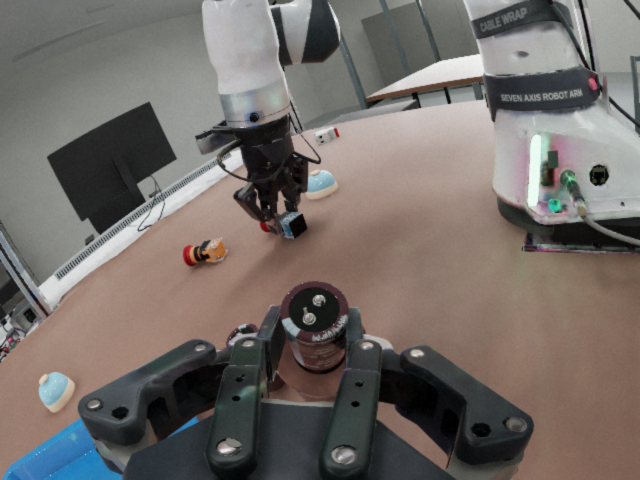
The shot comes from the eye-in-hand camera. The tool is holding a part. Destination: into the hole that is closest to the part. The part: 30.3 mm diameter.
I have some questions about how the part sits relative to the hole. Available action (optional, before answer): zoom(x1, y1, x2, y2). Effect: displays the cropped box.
zoom(270, 280, 380, 390)
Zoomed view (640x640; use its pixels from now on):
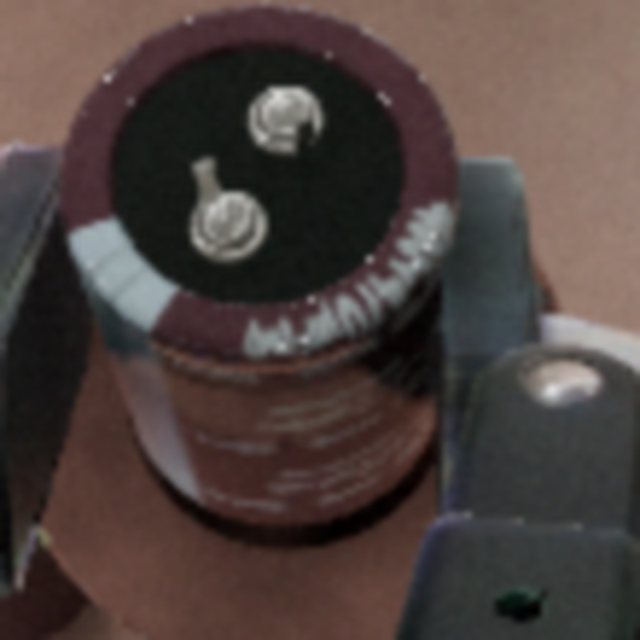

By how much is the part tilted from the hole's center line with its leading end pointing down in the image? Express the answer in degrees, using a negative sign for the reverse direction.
9

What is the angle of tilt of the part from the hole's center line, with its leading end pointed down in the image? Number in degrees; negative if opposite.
9

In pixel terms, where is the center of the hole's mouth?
[288, 391]

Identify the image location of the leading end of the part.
[286, 380]

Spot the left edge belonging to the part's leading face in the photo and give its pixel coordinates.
[129, 380]

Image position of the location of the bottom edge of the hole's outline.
[288, 549]

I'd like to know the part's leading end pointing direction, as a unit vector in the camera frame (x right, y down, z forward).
[0.05, 0.64, 0.77]

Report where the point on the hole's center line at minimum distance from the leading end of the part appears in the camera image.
[286, 381]

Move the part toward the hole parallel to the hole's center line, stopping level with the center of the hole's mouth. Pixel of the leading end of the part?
[288, 389]

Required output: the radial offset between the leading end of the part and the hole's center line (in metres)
0.0001 m
